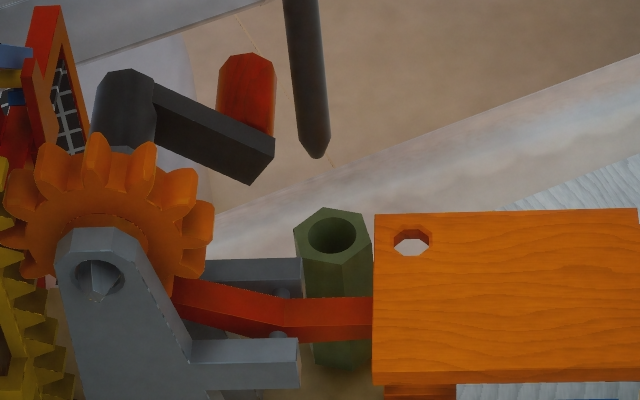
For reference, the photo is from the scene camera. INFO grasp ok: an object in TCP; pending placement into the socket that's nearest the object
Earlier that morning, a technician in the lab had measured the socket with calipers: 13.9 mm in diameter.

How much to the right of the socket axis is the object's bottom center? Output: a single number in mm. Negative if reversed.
-1.8
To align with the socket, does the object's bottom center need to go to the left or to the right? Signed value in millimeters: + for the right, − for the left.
1.8
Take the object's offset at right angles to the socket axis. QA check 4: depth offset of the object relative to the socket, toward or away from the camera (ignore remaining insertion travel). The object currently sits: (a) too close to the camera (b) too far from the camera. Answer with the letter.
b
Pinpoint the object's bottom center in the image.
[316, 154]
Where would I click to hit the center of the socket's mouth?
[332, 235]
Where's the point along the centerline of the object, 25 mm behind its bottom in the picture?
[309, 86]
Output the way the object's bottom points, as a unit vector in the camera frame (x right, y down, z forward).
[0.07, 0.69, 0.72]
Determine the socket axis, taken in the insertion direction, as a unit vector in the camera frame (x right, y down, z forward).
[0.08, 0.68, 0.73]
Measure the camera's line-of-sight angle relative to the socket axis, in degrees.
42
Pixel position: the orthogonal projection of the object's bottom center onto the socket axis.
[324, 164]
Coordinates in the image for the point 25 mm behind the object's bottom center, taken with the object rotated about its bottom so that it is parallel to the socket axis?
[309, 86]
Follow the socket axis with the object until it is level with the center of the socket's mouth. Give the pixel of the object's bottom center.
[324, 224]
